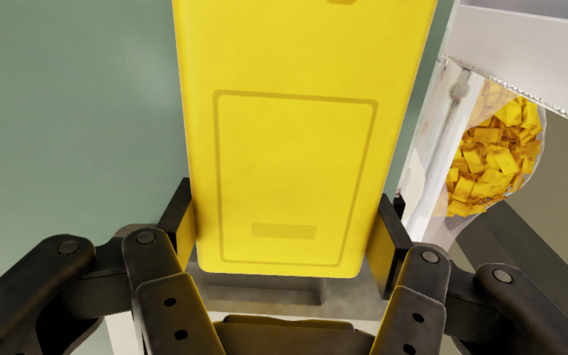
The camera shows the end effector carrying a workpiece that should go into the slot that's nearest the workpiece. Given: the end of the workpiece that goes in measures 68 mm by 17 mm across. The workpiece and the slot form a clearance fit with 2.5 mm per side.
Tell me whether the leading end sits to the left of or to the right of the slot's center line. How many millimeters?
14 mm right
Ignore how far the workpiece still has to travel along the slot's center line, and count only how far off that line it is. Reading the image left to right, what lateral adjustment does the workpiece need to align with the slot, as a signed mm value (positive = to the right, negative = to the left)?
-14 mm
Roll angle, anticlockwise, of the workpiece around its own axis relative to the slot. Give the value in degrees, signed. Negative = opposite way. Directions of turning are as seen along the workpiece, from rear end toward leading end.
1
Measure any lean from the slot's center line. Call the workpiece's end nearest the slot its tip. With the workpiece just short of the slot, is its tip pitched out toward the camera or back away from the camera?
Back away from the camera
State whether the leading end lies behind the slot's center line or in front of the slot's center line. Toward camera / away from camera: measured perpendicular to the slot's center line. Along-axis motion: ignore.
In front
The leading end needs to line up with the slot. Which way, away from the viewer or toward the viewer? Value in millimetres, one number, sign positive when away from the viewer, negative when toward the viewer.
2
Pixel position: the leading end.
(279, 264)
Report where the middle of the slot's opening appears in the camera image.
(247, 282)
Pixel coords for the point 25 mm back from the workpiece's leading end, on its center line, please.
(283, 221)
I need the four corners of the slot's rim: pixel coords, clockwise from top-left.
(173, 260), (324, 270), (328, 306), (159, 296)
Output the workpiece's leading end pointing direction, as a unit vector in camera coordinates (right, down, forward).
[-0.07, 0.81, 0.58]
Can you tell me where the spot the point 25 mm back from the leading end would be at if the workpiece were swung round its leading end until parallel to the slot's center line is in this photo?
(284, 217)
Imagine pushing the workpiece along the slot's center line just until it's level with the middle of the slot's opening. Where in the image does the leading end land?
(276, 287)
